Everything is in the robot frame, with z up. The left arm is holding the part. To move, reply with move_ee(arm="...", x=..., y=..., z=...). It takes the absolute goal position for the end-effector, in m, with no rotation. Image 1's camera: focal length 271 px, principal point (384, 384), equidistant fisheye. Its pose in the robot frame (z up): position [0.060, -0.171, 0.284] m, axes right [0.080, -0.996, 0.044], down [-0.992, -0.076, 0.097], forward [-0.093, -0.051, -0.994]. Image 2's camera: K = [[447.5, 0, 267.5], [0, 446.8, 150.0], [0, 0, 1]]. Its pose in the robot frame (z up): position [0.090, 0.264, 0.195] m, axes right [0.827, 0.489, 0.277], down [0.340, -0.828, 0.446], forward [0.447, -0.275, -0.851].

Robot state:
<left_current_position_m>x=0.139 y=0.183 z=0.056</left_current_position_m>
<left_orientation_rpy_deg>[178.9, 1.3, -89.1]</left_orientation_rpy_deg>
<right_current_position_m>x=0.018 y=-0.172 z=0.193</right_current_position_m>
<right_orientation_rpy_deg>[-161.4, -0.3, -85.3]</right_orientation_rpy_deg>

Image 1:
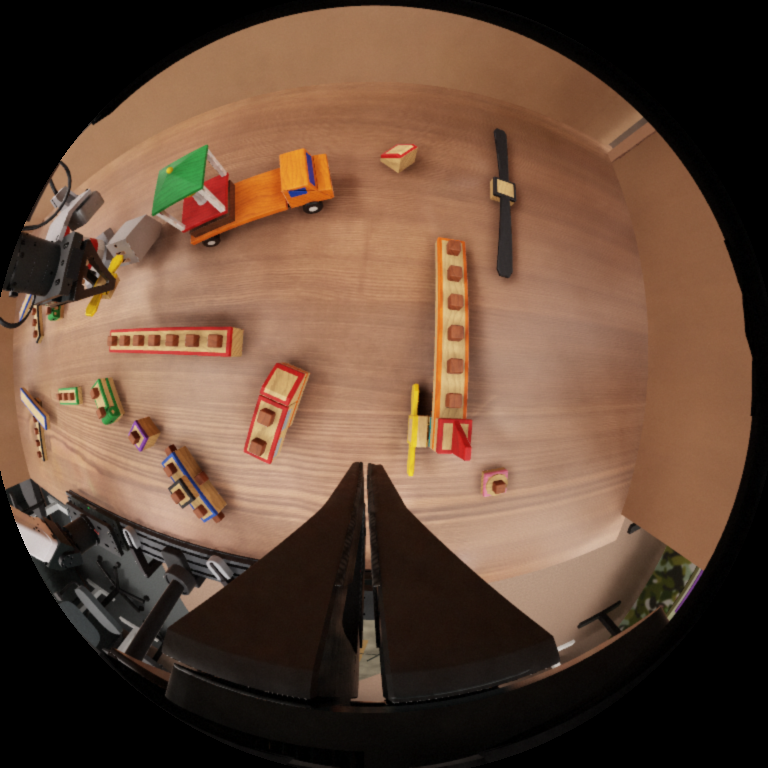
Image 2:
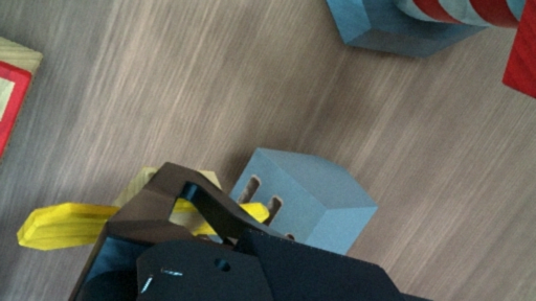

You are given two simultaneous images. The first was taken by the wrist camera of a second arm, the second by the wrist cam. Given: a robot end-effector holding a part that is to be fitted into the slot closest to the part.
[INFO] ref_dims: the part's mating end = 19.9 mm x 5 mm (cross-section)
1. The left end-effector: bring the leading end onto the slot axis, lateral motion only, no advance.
move_ee(arm="left", x=0.140, y=0.184, z=0.057)
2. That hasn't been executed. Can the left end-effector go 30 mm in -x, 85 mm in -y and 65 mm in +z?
move_ee(arm="left", x=0.109, y=0.098, z=0.121)
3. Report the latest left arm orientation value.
[178.9, 1.3, -89.1]
